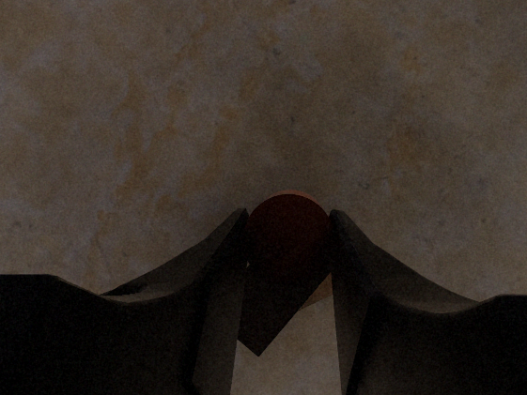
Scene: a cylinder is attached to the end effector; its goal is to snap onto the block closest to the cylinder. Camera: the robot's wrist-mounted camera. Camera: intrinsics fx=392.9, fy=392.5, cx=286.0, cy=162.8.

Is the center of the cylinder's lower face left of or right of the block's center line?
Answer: right

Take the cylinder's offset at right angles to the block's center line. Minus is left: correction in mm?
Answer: -7.7 mm

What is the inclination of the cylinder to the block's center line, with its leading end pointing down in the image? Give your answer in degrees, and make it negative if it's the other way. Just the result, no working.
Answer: 2

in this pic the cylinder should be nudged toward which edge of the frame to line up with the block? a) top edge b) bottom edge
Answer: b

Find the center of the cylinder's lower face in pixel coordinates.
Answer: (290, 227)

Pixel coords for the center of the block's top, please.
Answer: (275, 286)

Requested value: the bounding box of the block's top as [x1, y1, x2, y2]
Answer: [207, 212, 344, 358]

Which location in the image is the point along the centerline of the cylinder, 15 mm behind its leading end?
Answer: (289, 233)

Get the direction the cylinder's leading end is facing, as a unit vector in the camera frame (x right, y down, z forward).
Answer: [0.03, 0.01, 1.00]

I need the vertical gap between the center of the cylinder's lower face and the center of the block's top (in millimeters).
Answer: 19.4

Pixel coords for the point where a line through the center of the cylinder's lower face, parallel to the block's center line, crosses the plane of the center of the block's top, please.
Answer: (292, 218)
